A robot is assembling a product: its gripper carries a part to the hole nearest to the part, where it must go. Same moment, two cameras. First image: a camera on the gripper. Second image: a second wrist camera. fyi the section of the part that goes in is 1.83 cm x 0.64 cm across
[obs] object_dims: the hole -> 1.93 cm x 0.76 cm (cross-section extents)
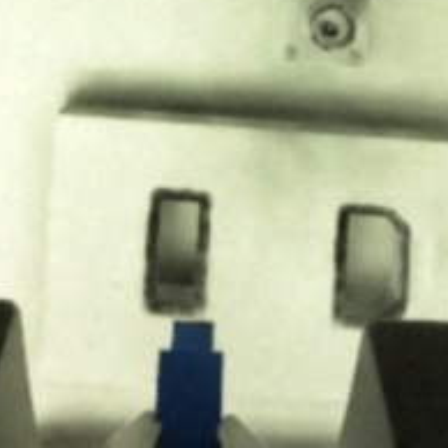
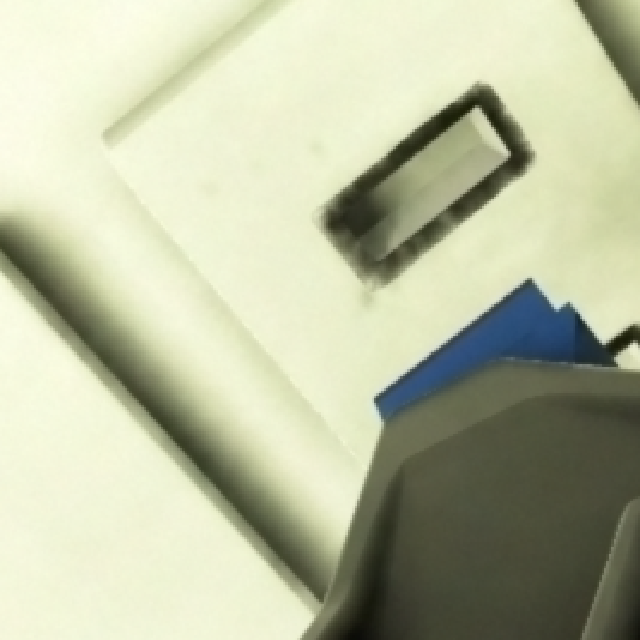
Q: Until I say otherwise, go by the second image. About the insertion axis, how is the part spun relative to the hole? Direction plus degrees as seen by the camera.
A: CCW 3°
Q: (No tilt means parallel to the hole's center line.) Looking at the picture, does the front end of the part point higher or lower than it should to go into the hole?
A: higher
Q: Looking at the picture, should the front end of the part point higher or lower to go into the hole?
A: lower
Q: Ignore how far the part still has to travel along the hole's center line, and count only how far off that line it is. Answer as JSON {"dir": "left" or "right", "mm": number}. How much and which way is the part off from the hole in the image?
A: {"dir": "left", "mm": 4.9}
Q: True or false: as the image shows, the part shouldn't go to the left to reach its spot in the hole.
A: True
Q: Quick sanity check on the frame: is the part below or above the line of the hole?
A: Below
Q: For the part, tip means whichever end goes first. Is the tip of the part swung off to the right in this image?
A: Yes.
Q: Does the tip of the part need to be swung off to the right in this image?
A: No.
